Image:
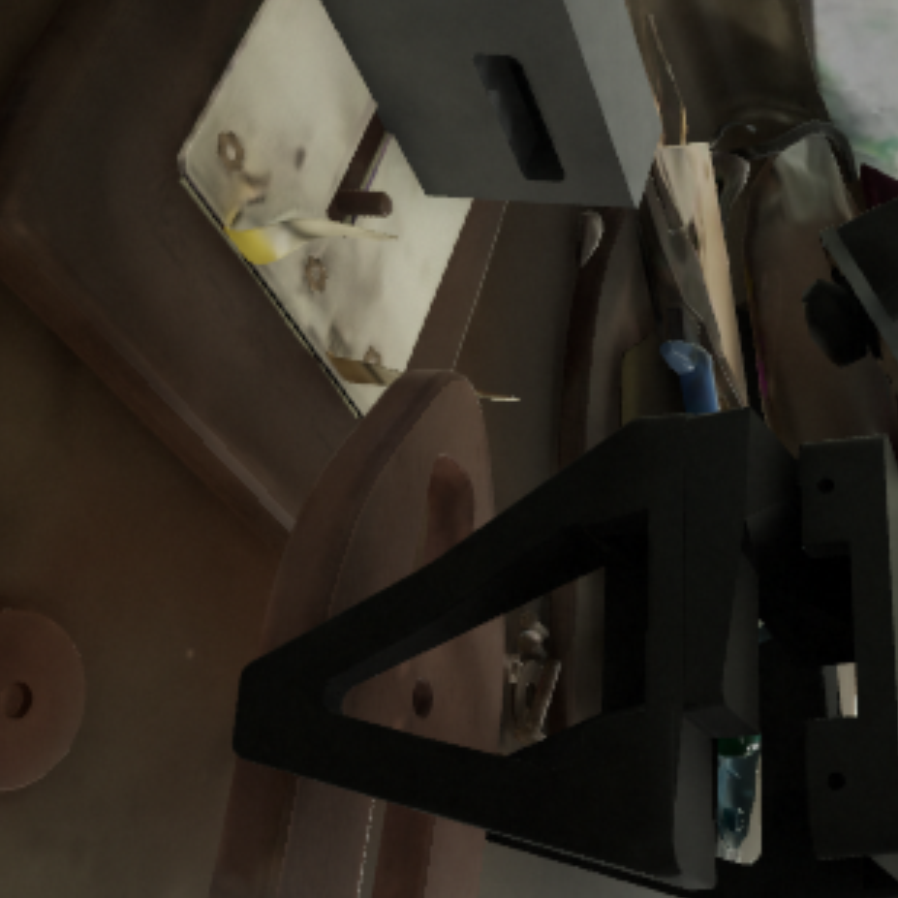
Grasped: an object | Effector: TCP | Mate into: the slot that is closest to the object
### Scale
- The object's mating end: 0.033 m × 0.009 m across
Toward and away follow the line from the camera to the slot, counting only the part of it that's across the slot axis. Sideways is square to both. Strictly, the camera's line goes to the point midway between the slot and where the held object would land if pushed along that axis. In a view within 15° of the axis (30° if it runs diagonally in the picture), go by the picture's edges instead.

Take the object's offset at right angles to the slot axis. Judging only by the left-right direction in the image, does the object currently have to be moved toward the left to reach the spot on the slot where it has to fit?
Yes
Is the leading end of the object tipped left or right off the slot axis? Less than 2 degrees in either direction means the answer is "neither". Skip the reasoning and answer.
Left
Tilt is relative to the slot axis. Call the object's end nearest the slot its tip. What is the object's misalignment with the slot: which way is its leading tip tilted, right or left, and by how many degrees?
Left, 9 degrees
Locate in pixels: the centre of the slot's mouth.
[521, 121]
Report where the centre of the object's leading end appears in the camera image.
[448, 377]
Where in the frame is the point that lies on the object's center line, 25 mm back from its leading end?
[430, 488]
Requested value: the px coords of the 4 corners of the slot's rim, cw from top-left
[469, 53], [518, 55], [568, 182], [524, 180]
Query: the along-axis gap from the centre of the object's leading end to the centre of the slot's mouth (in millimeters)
75.6
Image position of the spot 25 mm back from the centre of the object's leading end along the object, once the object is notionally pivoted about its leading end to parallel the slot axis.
[411, 476]
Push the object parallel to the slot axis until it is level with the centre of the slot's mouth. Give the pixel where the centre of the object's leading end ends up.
[542, 127]
